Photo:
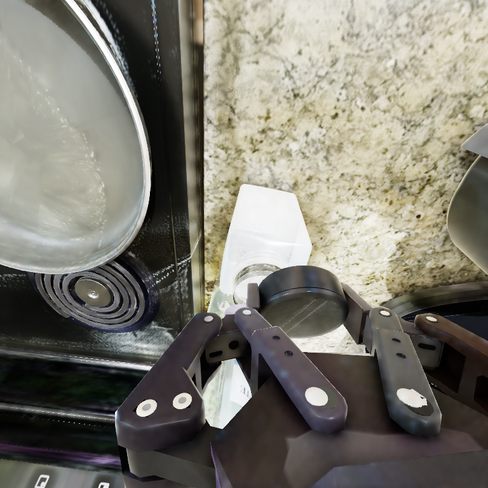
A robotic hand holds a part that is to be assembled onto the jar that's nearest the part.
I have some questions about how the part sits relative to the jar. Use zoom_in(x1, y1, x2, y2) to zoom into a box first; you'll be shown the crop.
zoom_in(160, 130, 430, 400)
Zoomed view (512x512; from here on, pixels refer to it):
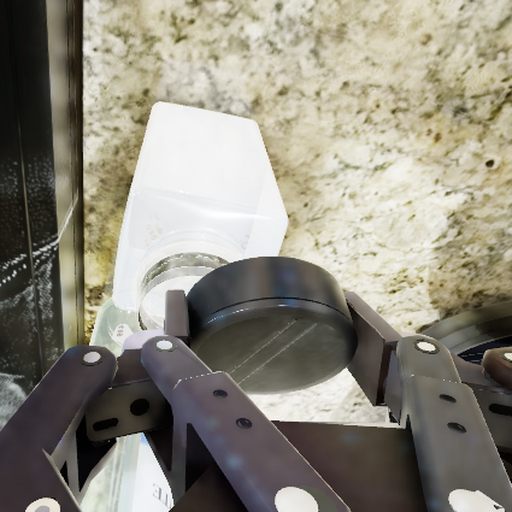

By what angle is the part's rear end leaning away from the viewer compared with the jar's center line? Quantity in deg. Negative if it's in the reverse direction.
12

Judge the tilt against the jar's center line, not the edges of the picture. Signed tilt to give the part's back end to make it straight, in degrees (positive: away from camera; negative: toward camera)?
-12°

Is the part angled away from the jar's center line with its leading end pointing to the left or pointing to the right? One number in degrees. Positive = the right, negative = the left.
-1

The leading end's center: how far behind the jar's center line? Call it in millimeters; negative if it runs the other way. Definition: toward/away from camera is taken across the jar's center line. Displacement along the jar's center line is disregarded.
-20.4

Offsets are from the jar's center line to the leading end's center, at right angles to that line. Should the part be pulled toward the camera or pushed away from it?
pushed

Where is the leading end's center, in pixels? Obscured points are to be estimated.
[261, 307]

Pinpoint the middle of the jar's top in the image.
[193, 319]

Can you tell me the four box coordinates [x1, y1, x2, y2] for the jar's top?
[134, 272, 253, 360]

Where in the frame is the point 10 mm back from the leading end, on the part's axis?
[265, 332]

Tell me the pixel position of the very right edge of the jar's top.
[254, 316]

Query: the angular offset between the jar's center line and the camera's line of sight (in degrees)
44

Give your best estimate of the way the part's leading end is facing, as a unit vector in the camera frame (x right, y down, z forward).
[0.02, -0.69, 0.73]

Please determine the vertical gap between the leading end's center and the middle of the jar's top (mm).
16.6

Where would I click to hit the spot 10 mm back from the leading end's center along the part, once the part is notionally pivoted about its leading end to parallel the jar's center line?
[264, 327]

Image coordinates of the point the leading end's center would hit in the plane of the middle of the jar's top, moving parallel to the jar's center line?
[256, 277]
